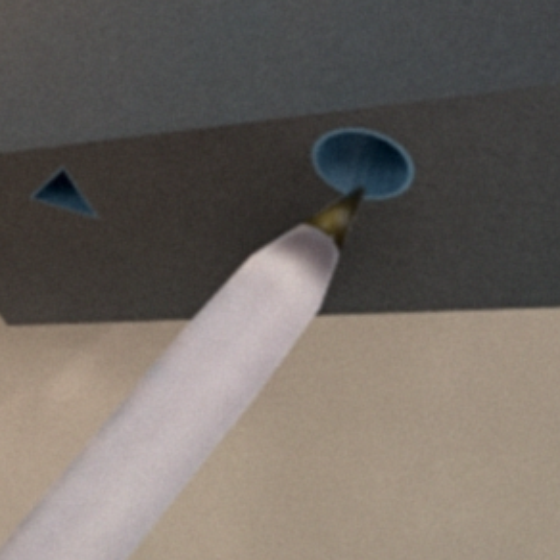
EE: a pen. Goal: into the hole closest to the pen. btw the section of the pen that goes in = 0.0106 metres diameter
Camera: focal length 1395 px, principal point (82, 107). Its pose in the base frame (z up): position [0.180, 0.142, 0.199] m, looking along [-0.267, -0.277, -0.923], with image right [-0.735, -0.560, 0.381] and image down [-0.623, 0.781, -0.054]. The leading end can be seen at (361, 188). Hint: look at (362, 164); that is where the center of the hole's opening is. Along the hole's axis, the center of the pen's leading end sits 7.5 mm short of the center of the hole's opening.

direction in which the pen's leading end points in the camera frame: [0.63, -0.63, 0.46]
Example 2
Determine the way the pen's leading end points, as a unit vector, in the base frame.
[-0.19, -0.97, -0.15]
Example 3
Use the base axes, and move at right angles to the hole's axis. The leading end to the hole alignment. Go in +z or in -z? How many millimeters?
-z, 3.6 mm
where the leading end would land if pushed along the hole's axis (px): (375, 144)
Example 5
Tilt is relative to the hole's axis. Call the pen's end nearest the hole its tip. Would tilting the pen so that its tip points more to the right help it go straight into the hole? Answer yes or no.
no
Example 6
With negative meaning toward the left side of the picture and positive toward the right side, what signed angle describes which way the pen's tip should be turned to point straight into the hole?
-18°
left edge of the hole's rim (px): (316, 150)
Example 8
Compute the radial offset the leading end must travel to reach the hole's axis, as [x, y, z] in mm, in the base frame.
[-1.8, 1.6, -3.6]
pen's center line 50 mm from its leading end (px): (104, 503)
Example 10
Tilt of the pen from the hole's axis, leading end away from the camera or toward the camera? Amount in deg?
toward, 6°
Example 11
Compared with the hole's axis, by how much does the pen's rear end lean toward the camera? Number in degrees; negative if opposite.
-6
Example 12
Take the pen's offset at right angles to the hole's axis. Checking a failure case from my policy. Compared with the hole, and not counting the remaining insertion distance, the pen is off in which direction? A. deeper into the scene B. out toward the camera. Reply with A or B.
B
